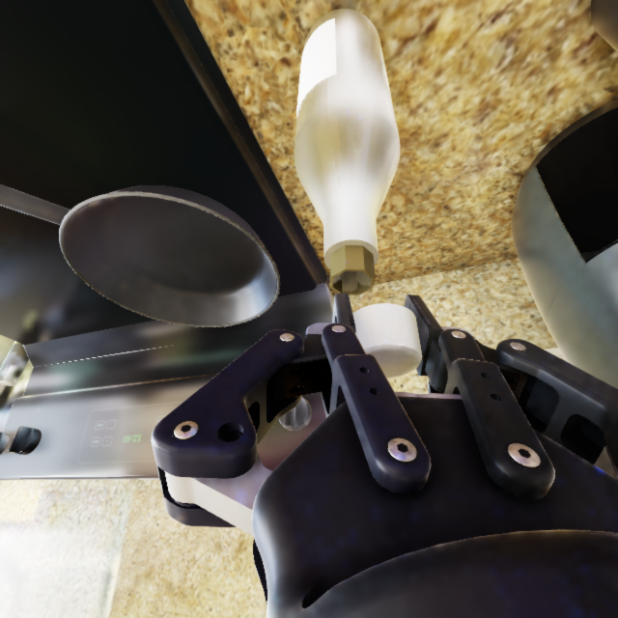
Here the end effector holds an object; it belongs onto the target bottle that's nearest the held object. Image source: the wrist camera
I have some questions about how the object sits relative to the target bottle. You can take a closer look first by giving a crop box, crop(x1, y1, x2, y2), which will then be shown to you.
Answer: crop(270, 160, 530, 420)
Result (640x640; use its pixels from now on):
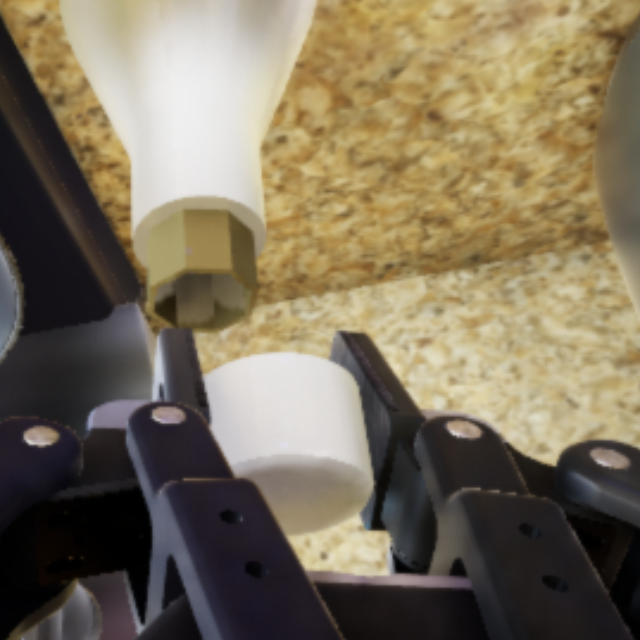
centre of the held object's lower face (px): (271, 403)
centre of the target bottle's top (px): (201, 302)
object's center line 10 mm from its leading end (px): (277, 451)
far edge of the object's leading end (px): (272, 447)
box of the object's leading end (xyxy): [187, 352, 359, 447]
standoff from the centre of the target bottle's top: 35 mm
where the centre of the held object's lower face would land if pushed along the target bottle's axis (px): (257, 256)

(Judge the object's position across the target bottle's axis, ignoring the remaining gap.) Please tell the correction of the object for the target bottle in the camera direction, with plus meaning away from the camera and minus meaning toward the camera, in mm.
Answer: +14 mm

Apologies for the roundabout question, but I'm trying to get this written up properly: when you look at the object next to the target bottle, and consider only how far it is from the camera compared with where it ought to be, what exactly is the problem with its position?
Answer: It's too close to the camera

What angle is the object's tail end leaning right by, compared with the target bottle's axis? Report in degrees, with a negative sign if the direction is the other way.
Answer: 0.6
